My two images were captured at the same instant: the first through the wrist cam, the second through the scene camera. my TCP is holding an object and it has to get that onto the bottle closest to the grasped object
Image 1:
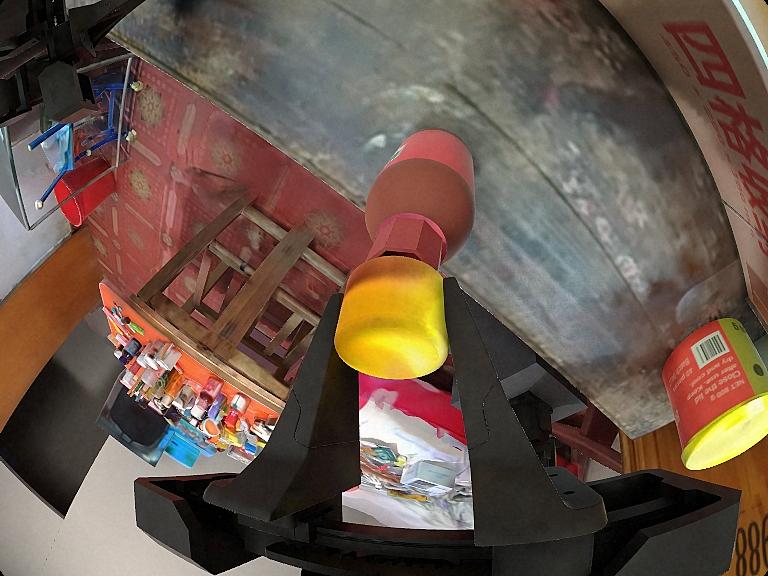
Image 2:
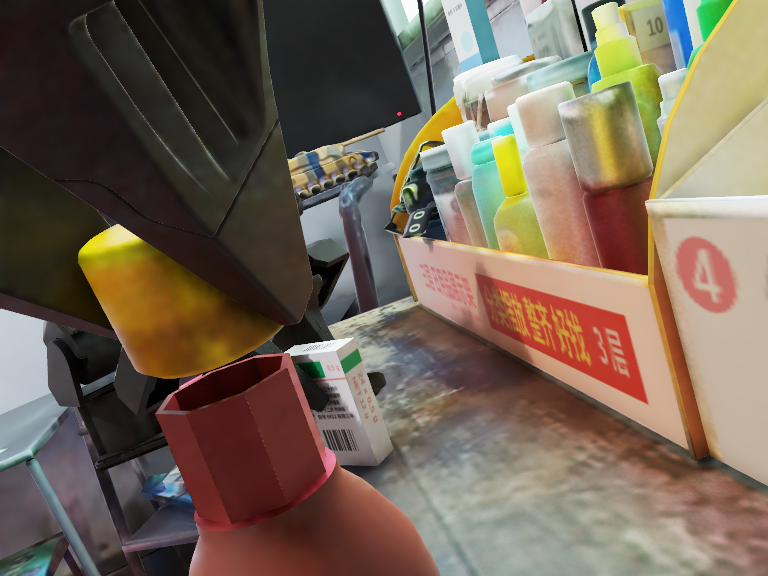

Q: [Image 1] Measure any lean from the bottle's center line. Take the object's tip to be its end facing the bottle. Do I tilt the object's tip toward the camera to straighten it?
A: No.
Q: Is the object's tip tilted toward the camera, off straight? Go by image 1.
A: Yes.
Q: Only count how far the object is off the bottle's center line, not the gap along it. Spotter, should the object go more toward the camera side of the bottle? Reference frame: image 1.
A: No
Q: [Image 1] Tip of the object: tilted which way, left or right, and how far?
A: 9° to the left
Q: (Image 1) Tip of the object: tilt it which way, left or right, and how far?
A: 9° to the right
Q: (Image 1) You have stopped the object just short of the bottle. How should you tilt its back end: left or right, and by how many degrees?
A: Left, 9°
